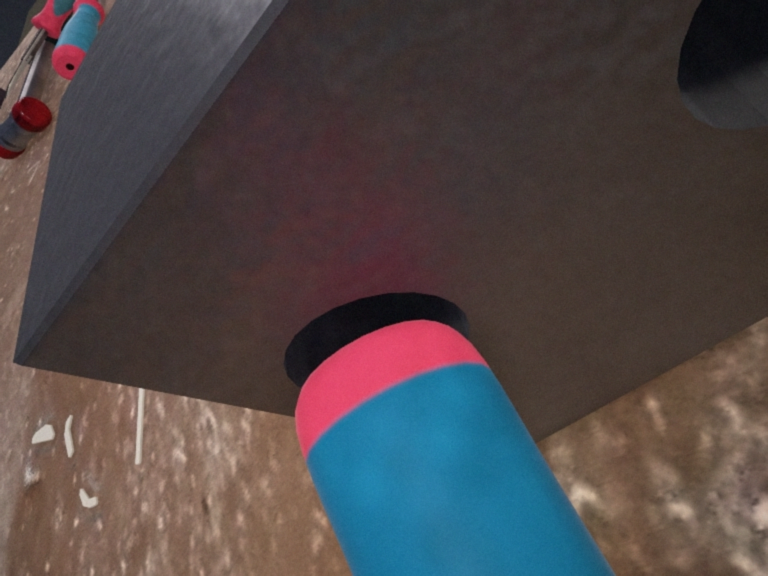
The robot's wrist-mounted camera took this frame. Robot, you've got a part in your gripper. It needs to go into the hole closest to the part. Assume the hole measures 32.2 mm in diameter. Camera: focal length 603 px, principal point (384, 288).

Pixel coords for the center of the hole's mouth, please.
(378, 351)
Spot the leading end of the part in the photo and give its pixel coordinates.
(373, 365)
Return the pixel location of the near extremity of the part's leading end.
(365, 327)
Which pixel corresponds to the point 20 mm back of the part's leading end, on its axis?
(430, 478)
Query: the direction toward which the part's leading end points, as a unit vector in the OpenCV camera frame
[-0.42, -0.76, 0.49]
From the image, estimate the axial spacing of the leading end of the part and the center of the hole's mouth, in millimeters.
4.5
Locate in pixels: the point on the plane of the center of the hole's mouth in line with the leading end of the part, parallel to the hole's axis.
(368, 342)
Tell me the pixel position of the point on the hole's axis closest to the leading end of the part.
(384, 373)
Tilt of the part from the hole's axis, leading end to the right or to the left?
left
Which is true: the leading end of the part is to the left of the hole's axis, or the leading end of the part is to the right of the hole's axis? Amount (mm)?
1.4 mm left
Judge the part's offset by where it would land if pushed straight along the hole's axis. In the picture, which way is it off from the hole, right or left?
left
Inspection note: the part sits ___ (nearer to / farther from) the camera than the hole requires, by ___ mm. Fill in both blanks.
Nearer to, 3.4 mm
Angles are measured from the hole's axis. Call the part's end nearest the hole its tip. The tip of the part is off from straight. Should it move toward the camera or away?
away
